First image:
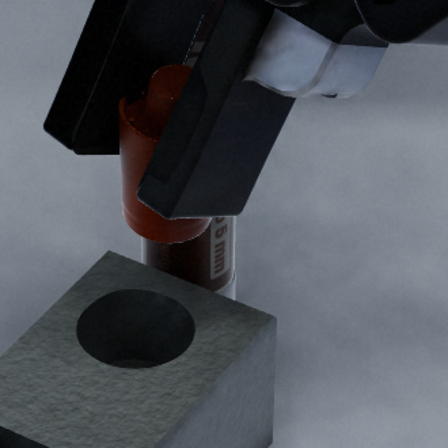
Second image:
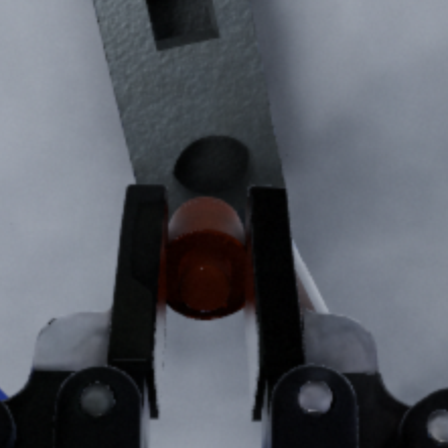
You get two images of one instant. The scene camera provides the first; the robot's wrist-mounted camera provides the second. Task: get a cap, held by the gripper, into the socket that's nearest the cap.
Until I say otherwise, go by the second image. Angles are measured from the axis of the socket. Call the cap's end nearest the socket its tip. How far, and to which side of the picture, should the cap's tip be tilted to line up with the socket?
5° to the left
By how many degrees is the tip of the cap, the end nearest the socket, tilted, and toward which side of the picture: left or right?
5° to the right
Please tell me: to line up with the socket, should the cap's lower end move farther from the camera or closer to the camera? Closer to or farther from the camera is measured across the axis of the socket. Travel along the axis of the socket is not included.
closer
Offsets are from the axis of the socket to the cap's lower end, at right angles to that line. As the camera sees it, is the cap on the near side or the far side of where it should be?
the far side
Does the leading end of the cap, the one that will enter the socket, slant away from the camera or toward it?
away
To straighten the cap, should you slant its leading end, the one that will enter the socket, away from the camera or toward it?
toward
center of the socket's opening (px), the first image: (135, 328)
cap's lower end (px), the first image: (167, 213)
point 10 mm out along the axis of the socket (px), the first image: (134, 283)
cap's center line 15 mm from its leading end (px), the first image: (172, 144)
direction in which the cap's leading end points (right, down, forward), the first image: [-0.04, 0.67, 0.74]
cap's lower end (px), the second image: (205, 229)
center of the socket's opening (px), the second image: (217, 177)
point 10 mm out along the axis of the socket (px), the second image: (221, 191)
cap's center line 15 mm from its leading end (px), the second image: (205, 259)
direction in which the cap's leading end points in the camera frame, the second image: [0.02, -0.16, 0.99]
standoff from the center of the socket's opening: 26.8 mm
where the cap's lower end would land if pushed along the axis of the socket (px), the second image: (194, 187)
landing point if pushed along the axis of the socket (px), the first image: (167, 335)
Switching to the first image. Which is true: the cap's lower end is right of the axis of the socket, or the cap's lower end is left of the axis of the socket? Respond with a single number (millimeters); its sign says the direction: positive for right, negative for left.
5.6
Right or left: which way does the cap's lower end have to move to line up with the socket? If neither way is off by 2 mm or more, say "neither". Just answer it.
left
